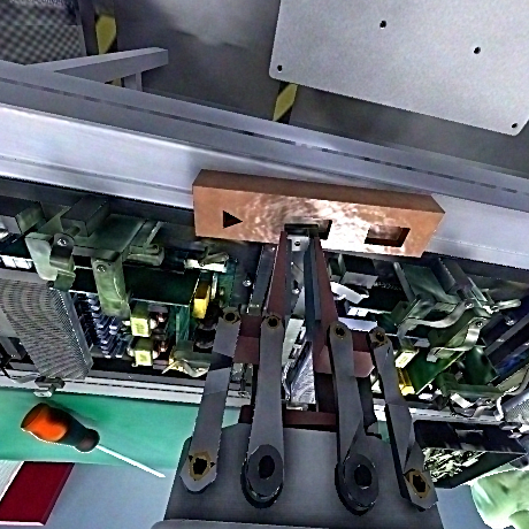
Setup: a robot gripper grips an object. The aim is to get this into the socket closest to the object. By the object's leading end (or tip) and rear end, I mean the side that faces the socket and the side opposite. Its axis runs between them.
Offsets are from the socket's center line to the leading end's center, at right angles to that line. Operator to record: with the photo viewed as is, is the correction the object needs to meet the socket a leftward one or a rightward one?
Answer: Rightward
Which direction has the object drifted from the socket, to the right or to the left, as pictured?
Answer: It has drifted to the left.
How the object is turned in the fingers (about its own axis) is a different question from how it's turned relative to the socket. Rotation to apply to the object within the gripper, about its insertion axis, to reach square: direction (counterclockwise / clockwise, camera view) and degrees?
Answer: clockwise, 11°
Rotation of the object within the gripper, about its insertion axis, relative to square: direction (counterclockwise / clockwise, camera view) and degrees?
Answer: counterclockwise, 11°
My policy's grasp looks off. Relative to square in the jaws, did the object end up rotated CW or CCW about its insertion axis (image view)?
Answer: CCW
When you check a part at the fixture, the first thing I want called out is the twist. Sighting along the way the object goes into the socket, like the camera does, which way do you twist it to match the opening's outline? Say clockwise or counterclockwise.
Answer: clockwise
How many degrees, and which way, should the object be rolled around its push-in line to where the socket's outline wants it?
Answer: 7° clockwise.
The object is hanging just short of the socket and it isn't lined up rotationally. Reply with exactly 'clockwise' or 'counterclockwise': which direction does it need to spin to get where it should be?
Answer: clockwise
